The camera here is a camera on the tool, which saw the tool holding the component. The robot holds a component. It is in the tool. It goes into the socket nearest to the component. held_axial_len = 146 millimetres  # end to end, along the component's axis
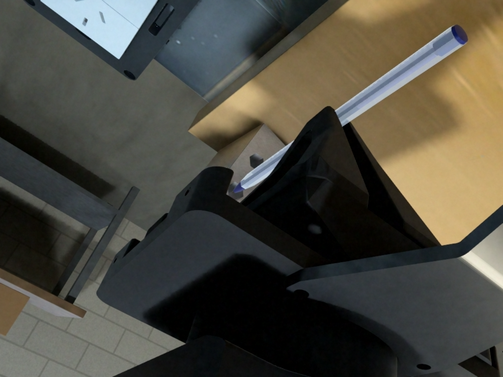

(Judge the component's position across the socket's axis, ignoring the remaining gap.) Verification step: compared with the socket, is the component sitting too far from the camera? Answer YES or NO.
NO

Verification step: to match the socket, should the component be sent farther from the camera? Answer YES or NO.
YES

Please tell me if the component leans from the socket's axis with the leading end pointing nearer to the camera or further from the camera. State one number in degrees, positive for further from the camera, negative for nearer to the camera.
-3

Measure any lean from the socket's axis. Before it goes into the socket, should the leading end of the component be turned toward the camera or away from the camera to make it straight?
away

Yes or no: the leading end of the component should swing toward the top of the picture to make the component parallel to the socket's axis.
yes

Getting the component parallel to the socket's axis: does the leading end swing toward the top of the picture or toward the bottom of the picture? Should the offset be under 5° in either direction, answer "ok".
up
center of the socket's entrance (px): (235, 191)
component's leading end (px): (232, 192)
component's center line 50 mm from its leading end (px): (284, 156)
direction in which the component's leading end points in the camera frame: [-0.53, 0.35, 0.77]
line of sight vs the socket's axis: 34°
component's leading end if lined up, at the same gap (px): (235, 191)
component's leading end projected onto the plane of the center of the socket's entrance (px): (232, 192)
